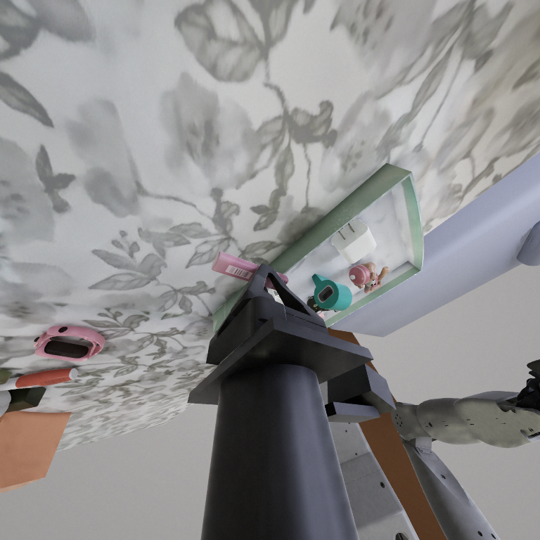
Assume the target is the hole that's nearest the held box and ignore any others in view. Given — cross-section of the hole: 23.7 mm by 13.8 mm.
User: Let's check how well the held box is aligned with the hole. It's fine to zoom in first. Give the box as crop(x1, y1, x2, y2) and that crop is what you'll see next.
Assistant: crop(220, 210, 360, 350)
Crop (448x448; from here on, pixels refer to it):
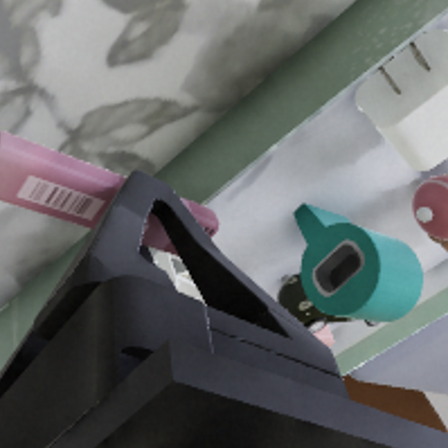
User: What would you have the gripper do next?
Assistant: Tilt the held box's back end 4.4 degrees down in the image and 4.7 degrees closer to the camera, pivoting on its leading end. Turn it 2.3 degrees counterclockwise, as seen from its back end. Move the held box 2.8 mm farther from the camera. Then slide it straight in.
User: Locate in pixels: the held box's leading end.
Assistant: (204, 235)
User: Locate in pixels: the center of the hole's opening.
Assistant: (337, 268)
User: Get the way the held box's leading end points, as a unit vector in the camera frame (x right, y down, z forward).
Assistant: [0.81, 0.31, 0.49]
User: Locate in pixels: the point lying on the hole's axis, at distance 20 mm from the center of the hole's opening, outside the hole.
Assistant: (309, 261)
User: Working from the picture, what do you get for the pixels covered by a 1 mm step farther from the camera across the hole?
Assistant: 1.9
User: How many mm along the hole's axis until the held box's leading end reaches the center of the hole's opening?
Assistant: 82.4 mm
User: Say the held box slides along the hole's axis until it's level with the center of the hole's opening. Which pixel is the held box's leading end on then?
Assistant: (342, 269)
